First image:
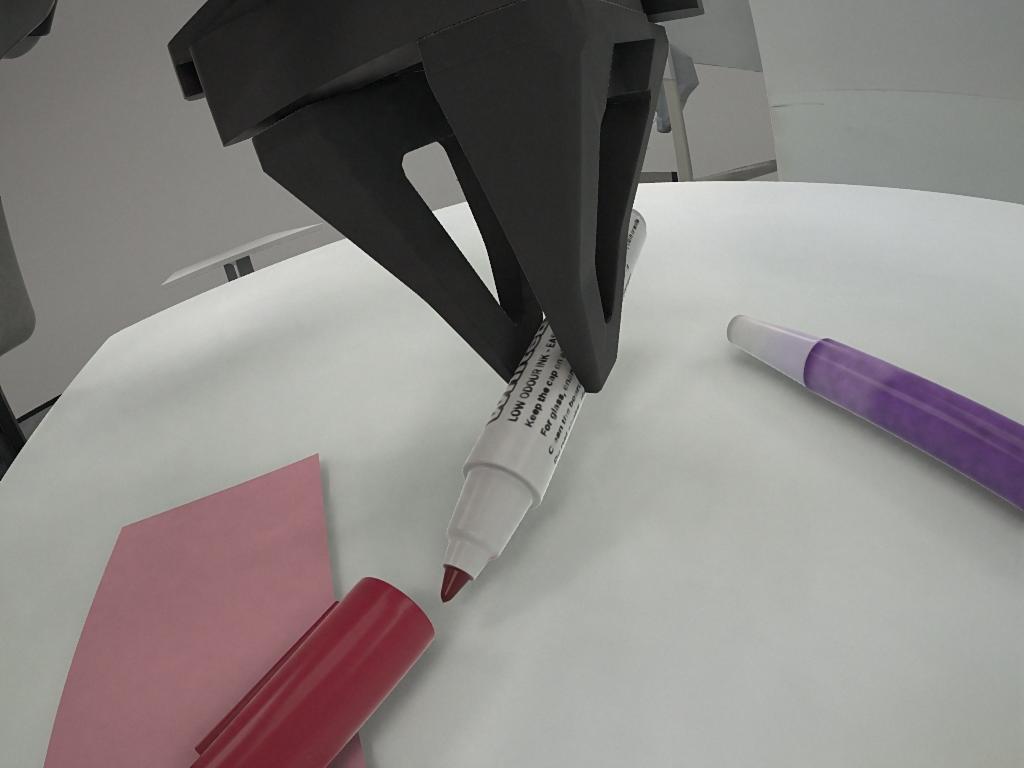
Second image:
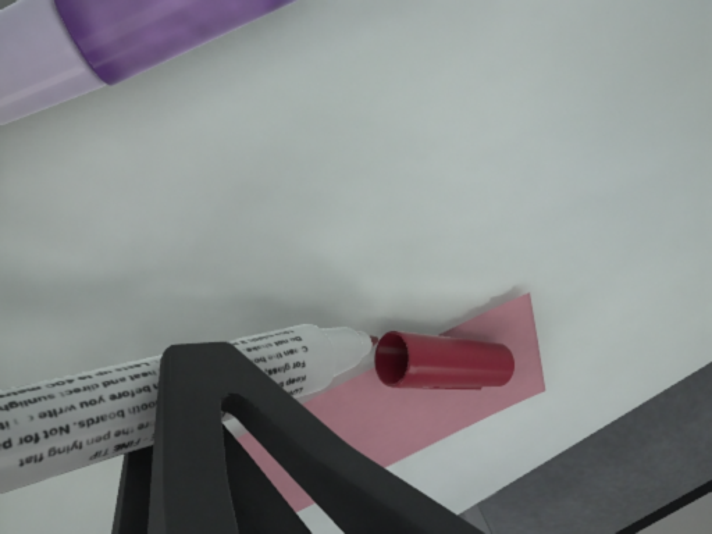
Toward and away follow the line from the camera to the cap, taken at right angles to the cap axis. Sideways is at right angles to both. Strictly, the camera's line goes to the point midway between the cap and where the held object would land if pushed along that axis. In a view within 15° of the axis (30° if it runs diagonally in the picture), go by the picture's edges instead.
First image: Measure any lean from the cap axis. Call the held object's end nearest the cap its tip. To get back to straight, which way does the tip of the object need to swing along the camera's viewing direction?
Toward the camera
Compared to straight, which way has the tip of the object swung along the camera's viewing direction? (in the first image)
Away from the camera
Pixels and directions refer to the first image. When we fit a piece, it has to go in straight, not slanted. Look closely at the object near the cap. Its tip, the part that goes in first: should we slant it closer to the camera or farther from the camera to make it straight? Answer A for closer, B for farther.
A
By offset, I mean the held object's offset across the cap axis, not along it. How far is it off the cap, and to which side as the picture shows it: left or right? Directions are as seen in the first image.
5.3 mm to the right
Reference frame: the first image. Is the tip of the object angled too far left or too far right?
Too far right
